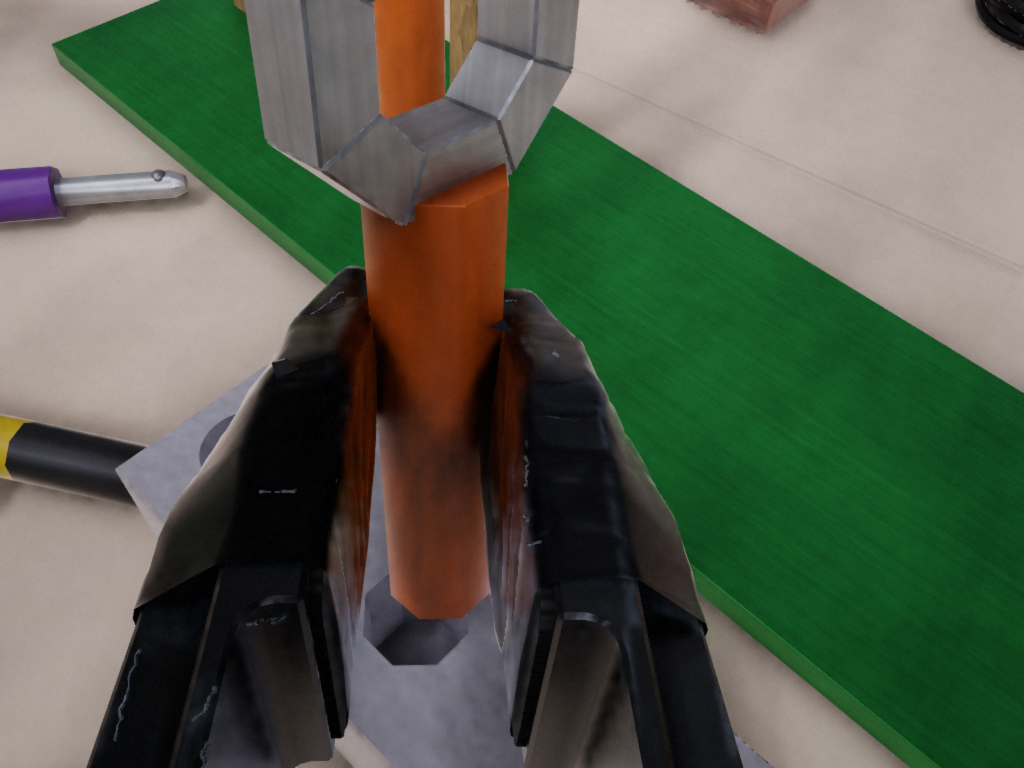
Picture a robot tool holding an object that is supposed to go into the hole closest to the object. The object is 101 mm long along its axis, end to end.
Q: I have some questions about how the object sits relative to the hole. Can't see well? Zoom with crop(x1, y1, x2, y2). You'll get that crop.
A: crop(120, 228, 660, 768)
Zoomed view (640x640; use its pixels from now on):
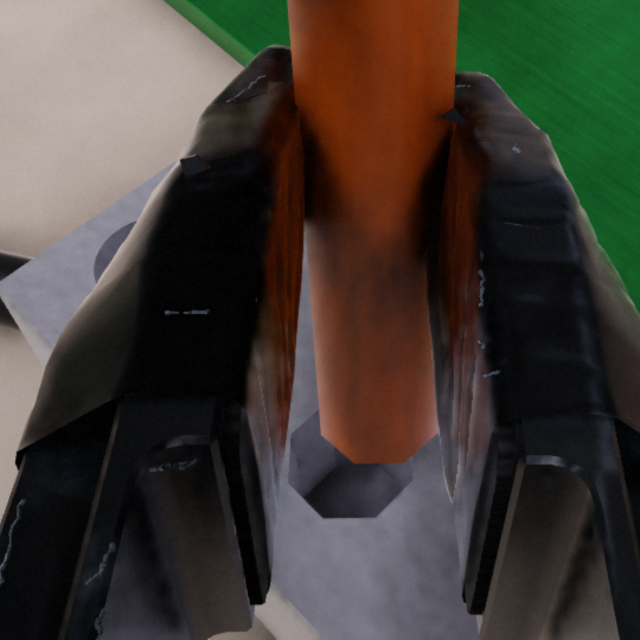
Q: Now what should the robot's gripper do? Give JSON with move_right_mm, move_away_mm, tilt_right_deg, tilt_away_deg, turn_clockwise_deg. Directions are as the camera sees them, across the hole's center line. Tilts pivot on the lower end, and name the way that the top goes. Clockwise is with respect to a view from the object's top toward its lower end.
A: {"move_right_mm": -4.3, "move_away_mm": 1.9, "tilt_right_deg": -1, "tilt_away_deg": -13, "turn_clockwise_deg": 0}
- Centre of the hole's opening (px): [351, 457]
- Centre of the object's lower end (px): [380, 415]
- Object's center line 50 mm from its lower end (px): [375, 106]
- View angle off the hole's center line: 22°
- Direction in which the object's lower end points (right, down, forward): [-0.05, 0.76, 0.65]
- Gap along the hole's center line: 18.2 mm
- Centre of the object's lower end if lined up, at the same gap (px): [346, 404]
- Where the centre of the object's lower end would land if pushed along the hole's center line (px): [381, 467]
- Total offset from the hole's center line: 4.7 mm
